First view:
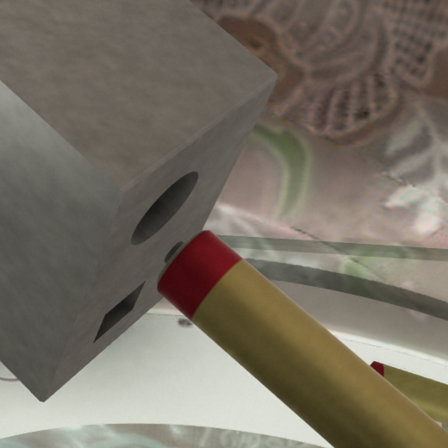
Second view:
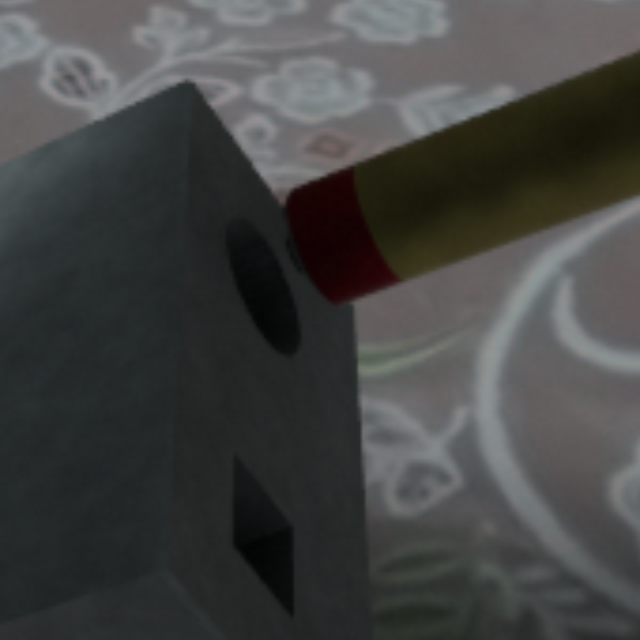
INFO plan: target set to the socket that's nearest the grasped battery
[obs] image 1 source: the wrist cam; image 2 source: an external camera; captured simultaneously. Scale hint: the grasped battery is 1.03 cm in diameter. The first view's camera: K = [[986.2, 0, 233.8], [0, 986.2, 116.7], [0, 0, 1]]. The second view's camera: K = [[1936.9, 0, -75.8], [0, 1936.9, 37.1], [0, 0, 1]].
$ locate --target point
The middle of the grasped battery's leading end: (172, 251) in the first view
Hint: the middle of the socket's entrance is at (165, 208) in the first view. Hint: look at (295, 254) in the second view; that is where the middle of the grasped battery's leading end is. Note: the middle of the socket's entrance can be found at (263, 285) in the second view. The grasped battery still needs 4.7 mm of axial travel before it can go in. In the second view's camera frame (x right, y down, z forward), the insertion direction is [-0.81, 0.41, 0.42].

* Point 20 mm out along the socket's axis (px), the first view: (279, 312)
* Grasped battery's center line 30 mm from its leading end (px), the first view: (355, 409)
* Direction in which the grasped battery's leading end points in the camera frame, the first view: [-0.76, -0.61, 0.24]
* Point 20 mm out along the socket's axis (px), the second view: (483, 198)
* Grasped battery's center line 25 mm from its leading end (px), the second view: (587, 143)
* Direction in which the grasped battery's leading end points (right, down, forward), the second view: [-0.83, 0.39, 0.40]
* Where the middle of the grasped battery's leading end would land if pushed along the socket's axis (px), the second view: (245, 274)
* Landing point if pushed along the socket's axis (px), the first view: (147, 227)
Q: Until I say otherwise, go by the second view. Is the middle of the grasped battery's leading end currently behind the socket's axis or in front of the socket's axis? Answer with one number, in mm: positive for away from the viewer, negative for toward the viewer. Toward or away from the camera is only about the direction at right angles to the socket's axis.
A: -3.1
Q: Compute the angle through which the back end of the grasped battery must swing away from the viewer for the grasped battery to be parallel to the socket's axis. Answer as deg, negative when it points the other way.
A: -1
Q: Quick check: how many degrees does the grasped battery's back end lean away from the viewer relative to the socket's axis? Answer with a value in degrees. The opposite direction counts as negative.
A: 1
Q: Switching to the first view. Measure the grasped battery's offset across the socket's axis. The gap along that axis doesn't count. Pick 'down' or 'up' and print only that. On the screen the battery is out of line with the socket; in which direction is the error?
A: down
